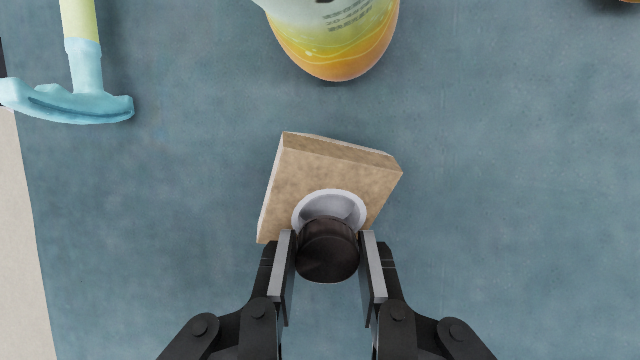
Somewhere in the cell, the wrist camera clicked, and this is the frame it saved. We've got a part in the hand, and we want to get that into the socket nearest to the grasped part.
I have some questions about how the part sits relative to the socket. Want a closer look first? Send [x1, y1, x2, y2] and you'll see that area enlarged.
[270, 150, 410, 290]
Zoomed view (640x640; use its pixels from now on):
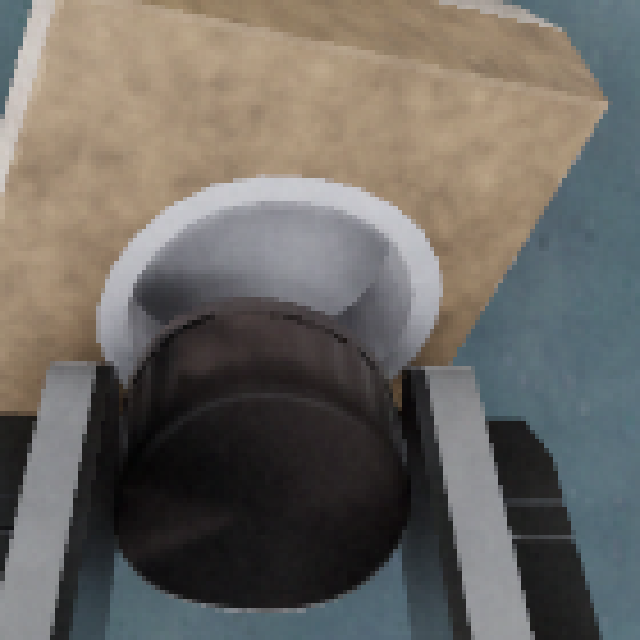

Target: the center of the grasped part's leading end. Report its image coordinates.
(255,413)

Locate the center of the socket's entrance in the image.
(268,314)

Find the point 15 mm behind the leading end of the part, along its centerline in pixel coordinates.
(258,502)

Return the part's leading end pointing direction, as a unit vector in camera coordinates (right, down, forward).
[0.00, -0.39, 0.92]

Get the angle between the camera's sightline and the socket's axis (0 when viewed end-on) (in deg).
47°

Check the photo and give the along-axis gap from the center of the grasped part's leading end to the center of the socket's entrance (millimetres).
4.9 mm

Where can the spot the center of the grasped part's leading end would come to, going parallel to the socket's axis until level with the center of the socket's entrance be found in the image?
(249,380)

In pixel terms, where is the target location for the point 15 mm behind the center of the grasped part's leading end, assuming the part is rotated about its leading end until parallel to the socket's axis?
(276,527)

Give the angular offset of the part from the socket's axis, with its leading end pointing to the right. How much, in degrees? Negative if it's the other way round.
5

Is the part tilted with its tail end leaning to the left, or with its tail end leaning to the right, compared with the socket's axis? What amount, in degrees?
Left, 5°

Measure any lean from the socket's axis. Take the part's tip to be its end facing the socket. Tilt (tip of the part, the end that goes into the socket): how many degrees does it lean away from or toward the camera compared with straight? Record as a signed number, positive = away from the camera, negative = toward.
15°

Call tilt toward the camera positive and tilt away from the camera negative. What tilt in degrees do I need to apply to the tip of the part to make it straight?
+15°

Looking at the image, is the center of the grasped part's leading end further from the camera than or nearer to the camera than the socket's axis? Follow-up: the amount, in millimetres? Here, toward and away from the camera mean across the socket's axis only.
Further, 10.3 mm

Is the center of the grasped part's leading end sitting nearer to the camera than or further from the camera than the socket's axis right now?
Further
